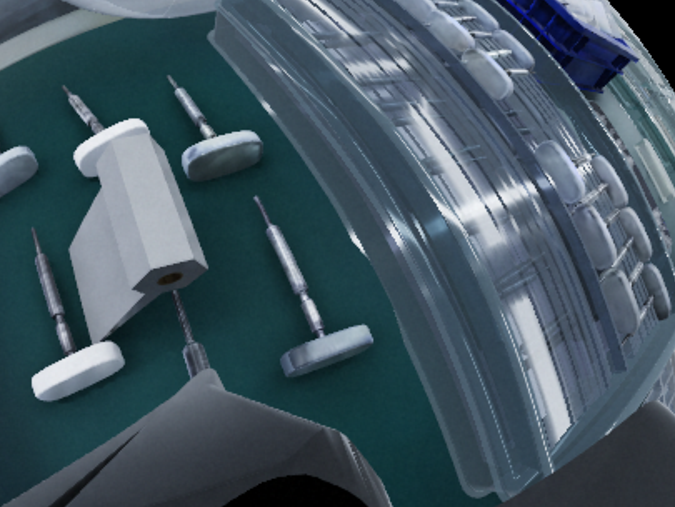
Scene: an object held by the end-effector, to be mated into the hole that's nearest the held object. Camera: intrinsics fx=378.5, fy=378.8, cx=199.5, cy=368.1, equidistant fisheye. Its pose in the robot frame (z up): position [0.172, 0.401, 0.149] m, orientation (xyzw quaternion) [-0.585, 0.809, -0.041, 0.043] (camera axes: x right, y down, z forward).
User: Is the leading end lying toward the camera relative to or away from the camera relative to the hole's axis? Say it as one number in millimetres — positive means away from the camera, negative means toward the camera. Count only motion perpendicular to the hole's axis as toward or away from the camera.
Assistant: +4

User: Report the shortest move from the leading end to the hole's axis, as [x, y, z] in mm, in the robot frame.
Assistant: [0.0, 0.0, 3.5]

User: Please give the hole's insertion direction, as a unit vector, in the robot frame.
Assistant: [1.00, 0.00, 0.00]

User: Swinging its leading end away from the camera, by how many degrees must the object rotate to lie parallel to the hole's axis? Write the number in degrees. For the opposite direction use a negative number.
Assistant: -12

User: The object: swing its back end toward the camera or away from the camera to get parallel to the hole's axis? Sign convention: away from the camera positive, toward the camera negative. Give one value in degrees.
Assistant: +12
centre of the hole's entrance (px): [170, 278]
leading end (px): [174, 291]
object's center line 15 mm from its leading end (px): [188, 335]
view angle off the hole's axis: 69 degrees
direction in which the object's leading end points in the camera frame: [-0.29, -0.90, 0.31]
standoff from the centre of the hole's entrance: 3 mm
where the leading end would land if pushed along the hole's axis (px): [171, 282]
